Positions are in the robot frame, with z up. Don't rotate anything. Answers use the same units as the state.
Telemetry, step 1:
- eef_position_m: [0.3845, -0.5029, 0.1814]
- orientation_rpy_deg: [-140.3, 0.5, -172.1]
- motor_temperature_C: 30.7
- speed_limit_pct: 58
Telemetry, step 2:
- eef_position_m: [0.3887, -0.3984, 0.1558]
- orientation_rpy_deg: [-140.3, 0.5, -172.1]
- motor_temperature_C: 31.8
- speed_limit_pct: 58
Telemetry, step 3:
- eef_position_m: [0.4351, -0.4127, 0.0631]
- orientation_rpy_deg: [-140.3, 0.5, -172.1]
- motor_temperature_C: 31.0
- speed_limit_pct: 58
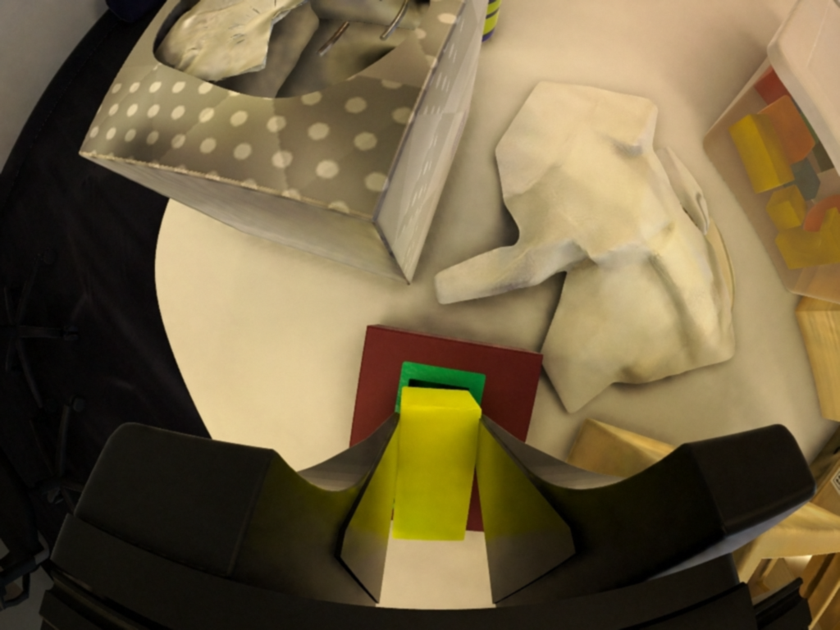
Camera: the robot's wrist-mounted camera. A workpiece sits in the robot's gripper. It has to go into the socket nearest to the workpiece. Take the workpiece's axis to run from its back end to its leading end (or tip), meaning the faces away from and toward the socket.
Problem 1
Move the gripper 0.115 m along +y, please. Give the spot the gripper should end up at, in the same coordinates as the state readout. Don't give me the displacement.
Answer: [0.4351, -0.2977, 0.0631]
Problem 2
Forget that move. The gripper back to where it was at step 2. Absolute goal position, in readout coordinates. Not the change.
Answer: [0.3887, -0.3984, 0.1558]
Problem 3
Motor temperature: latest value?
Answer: 31.0 C
